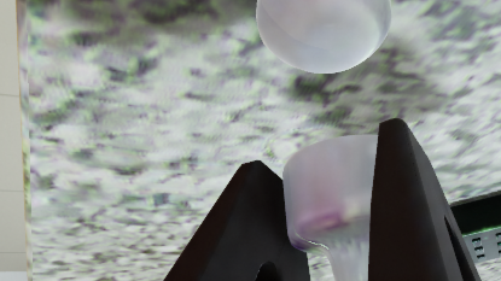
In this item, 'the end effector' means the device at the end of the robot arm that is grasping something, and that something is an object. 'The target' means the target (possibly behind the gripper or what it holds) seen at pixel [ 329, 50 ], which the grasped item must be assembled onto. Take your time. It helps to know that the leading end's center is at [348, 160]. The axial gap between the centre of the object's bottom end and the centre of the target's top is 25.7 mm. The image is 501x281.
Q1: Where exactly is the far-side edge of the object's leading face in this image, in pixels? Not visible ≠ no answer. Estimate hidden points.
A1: [350, 182]
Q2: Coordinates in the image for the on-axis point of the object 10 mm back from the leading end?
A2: [355, 217]
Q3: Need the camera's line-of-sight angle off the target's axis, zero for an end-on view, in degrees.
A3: 48
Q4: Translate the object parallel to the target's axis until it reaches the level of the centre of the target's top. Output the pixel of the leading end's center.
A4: [334, 52]
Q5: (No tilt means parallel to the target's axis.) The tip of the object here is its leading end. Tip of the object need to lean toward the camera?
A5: No
